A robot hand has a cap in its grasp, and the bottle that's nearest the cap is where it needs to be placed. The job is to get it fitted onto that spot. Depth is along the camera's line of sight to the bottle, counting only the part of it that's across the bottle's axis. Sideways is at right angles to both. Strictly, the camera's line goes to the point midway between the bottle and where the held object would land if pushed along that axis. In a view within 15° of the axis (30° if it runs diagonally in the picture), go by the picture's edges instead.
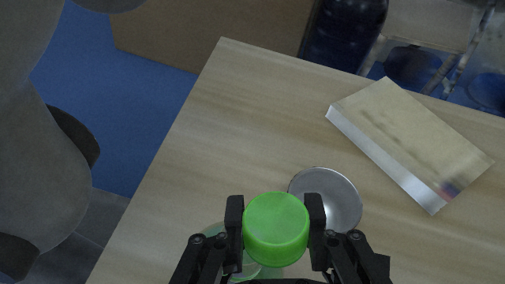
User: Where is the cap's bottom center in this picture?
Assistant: (275, 237)

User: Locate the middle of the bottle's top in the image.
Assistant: (244, 241)

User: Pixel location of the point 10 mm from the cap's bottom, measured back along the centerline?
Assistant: (275, 226)

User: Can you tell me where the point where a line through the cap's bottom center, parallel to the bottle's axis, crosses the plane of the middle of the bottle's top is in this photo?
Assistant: (272, 243)

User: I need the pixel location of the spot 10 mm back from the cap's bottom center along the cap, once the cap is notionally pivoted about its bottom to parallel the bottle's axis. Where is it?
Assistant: (279, 229)

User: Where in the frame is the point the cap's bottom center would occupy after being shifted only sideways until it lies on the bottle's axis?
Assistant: (245, 236)

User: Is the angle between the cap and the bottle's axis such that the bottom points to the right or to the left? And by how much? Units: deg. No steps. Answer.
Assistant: 14 degrees right

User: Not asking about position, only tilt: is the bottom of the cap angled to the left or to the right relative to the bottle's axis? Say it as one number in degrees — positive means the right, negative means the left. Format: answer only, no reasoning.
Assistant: +14

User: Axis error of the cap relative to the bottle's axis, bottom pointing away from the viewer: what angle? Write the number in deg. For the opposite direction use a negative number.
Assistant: -4
